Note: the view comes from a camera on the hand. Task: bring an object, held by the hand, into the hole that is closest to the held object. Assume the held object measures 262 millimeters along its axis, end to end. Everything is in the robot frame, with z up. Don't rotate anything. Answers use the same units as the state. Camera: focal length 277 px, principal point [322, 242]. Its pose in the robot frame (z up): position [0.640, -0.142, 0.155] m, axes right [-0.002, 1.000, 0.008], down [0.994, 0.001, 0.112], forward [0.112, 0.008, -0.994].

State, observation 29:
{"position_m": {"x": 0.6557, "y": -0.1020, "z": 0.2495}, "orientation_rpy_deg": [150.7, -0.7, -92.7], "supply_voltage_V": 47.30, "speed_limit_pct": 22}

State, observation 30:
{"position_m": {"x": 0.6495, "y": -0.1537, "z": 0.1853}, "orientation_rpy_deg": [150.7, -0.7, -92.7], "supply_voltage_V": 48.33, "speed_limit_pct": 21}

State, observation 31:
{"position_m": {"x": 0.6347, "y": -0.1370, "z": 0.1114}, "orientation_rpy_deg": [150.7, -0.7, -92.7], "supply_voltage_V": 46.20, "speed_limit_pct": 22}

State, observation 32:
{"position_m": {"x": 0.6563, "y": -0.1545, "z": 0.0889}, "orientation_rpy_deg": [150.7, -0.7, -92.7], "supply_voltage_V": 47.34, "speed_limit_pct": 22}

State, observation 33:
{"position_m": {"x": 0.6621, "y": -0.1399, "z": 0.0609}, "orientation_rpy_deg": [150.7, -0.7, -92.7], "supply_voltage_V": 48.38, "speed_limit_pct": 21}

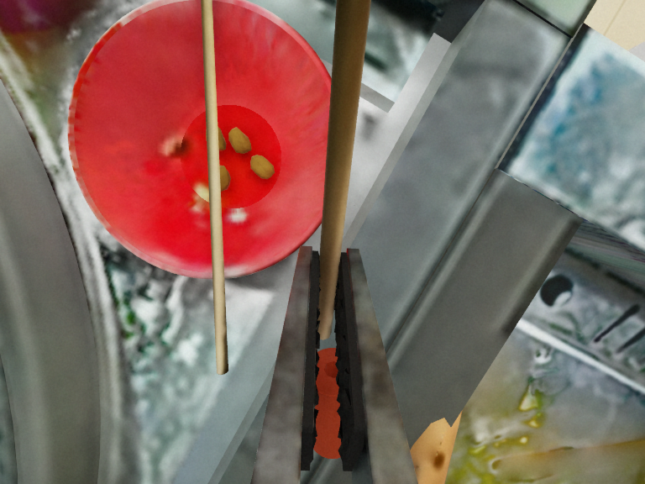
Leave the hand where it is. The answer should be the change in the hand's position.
{"x": 0.0000, "y": 0.0000, "z": 0.0000}
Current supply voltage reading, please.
48.38 V
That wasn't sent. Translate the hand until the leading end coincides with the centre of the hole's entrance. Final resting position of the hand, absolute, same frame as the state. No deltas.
{"x": 0.6754, "y": -0.1355, "z": 0.0637}
